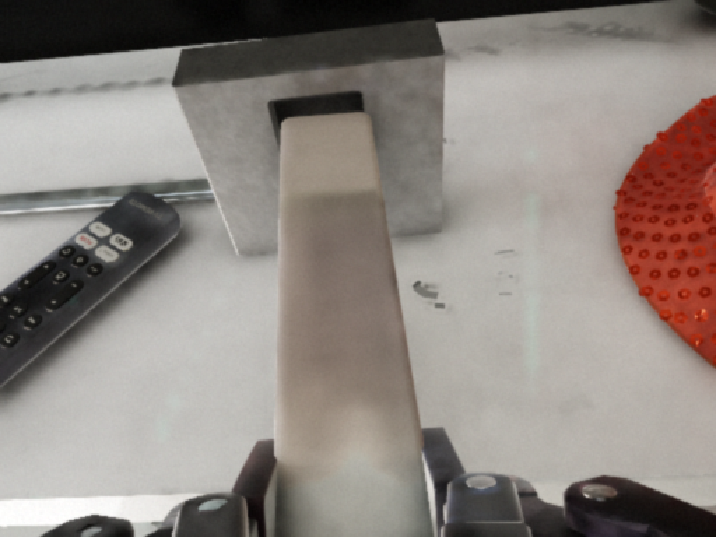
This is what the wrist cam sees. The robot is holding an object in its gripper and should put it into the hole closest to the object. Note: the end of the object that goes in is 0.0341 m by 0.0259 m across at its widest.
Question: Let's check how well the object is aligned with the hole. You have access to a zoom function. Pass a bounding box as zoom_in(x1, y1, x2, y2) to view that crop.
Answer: zoom_in(180, 40, 570, 430)
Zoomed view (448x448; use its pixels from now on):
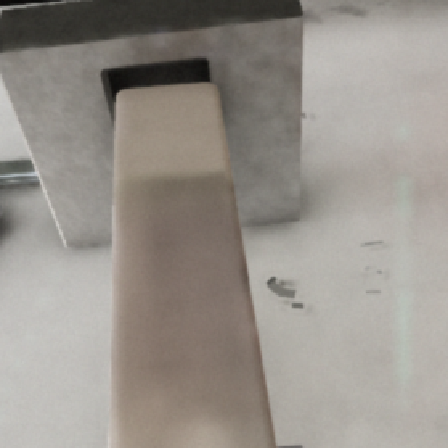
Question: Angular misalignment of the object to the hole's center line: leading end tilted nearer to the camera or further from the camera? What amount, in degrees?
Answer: further, 1.4 degrees
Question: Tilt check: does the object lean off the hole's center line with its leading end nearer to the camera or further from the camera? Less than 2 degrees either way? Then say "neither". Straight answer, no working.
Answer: neither
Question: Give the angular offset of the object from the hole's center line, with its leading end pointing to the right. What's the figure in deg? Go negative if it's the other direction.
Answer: -0.4
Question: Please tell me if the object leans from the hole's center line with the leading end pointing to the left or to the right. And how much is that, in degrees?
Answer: left, 0.4 degrees
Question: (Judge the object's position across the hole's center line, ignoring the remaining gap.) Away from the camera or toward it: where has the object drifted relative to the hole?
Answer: Away from it
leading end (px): (169, 115)
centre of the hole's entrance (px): (159, 98)
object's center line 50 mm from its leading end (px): (174, 217)
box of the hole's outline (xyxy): [98, 56, 215, 136]
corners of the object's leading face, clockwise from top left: (117, 87), (214, 79), (217, 142), (128, 149)
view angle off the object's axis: 35.5 degrees
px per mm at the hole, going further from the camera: 2.5
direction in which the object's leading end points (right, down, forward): [-0.07, -0.74, 0.67]
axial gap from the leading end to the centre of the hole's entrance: 4.0 mm
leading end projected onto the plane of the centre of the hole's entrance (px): (169, 108)
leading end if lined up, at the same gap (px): (159, 105)
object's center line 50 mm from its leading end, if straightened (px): (173, 220)
